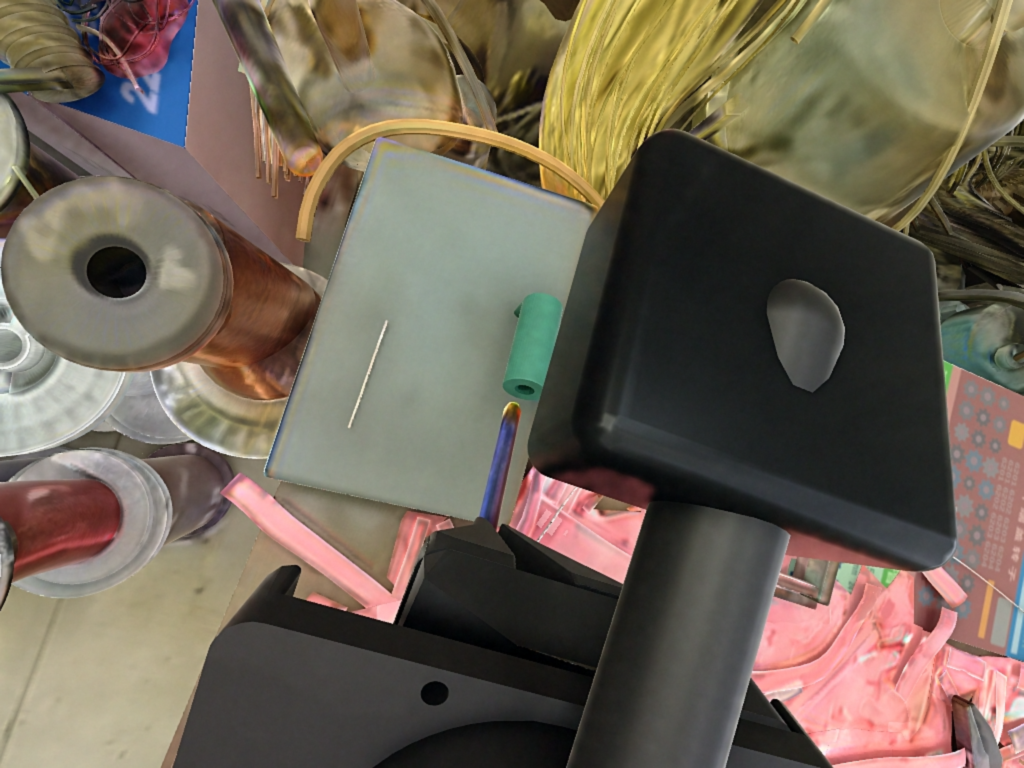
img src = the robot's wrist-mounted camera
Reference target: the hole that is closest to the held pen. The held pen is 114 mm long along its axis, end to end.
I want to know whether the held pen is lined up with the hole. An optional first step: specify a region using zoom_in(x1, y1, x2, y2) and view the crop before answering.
zoom_in(460, 350, 580, 470)
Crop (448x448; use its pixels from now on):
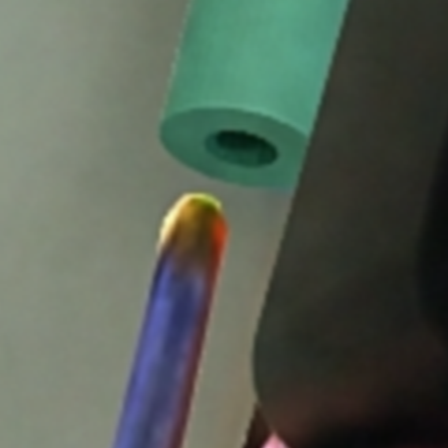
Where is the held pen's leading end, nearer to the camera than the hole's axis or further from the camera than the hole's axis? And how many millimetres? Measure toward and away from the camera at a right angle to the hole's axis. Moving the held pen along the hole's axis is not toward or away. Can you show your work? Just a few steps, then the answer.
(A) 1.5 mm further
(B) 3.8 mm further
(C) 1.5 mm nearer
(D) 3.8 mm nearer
Leading end at (201,204), hole at (240,149)
Gap along the axis ≈ 7.5 mm
Pushed straight in, it lands at (212,155)
Its miss has a component of 12.5 px further from the camera
Scale that way ≈ 3.28 px/mm
Offset = 12.5 / 3.28 = 3.8 mm
Final answer: B
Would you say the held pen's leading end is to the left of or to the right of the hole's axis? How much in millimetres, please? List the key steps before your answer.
Leading end at (201,204), hole at (240,149)
Gap along the axis ≈ 7.5 mm
Pushed straight in, it lands at (212,155)
Its miss has a component of 26.7 px to the left
Scale that way ≈ 7.44 px/mm
Offset = 26.7 / 7.44 = 3.6 mm
Final answer: left, 3.6 mm
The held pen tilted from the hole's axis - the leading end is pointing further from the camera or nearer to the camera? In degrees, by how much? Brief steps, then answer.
If it were straight, the held pen would be seen about 66° from end-on
It's seen about 58° from end-on
Its tail end leans 66 - 58 = 8° nearer to the camera, so its leading end points further from the camera
Final answer: further, 8 deg
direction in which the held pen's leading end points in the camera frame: [0.19, -0.80, 0.57]
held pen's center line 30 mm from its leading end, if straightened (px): (152,419)
